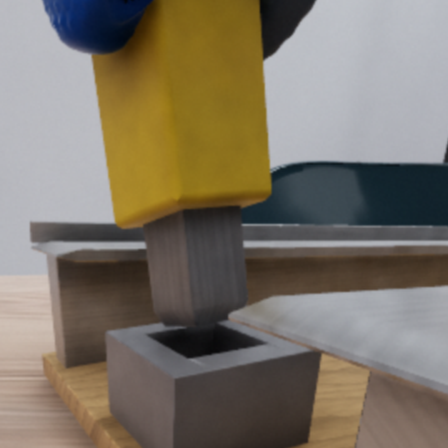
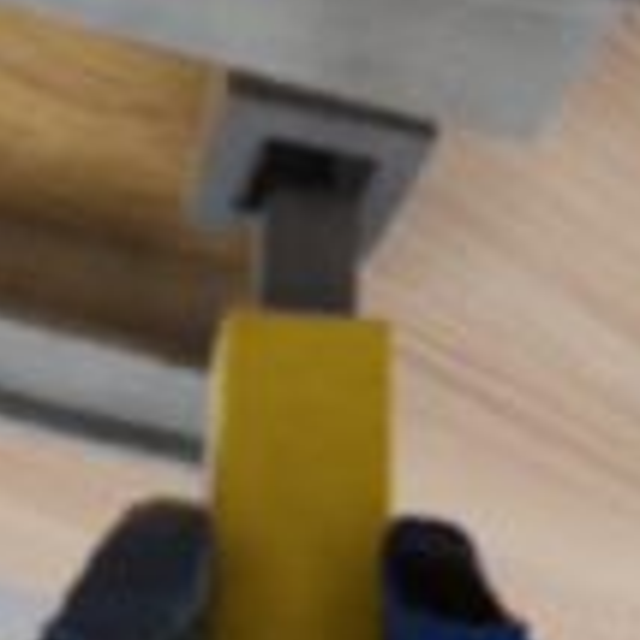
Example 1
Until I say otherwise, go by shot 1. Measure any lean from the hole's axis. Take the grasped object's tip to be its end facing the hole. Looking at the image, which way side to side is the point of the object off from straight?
Right
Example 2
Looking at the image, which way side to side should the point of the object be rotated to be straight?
Left
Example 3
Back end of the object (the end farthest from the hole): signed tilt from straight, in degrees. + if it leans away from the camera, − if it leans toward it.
9°
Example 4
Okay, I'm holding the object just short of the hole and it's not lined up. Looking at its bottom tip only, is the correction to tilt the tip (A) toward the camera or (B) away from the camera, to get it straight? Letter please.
B
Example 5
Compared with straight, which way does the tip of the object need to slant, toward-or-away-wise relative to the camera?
Away from the camera
